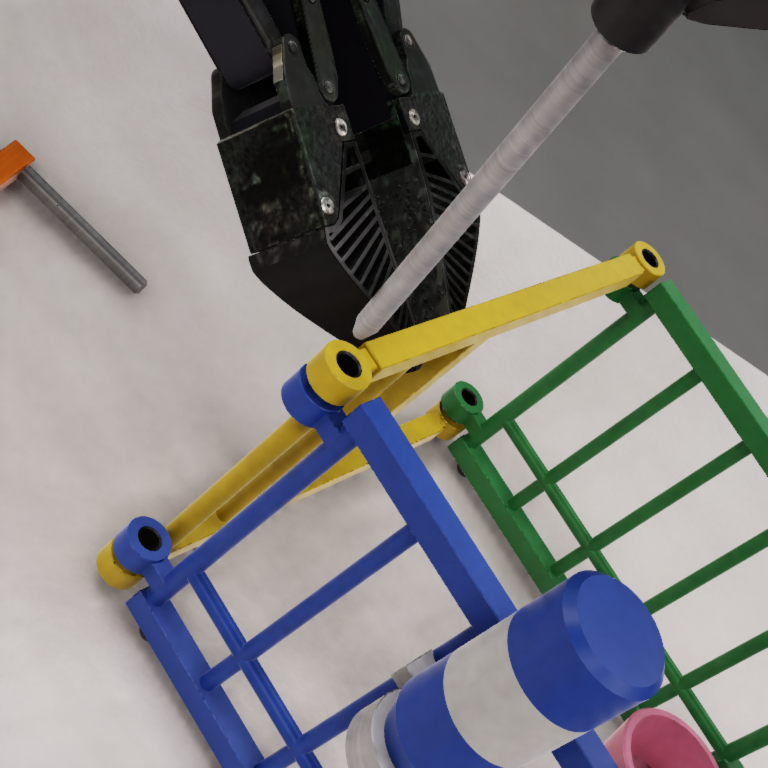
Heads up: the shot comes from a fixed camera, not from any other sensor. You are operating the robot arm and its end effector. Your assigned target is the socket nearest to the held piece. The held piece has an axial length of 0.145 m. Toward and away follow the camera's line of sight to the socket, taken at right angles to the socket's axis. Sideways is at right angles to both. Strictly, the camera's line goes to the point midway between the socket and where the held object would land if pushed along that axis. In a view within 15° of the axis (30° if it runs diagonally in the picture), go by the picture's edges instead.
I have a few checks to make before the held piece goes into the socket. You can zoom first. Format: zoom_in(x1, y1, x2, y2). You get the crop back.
zoom_in(260, 250, 450, 440)
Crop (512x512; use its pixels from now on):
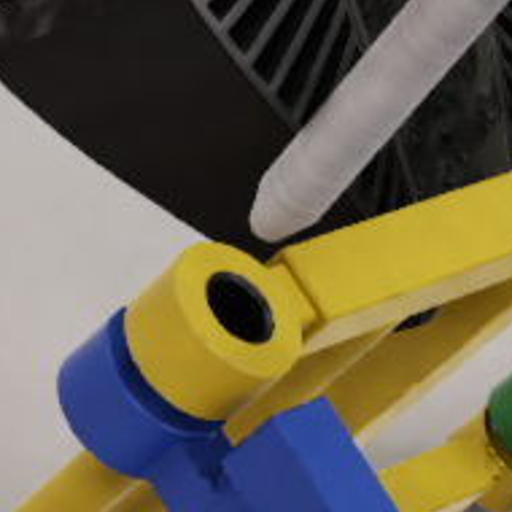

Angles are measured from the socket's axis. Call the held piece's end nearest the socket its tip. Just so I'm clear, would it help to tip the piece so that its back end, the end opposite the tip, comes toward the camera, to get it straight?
No
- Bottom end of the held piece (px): [267, 224]
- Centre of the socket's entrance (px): [240, 307]
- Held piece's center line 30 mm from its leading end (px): [419, 46]
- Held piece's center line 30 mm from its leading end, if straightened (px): [489, 27]
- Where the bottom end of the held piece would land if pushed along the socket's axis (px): [215, 271]
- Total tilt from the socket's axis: 16.1°
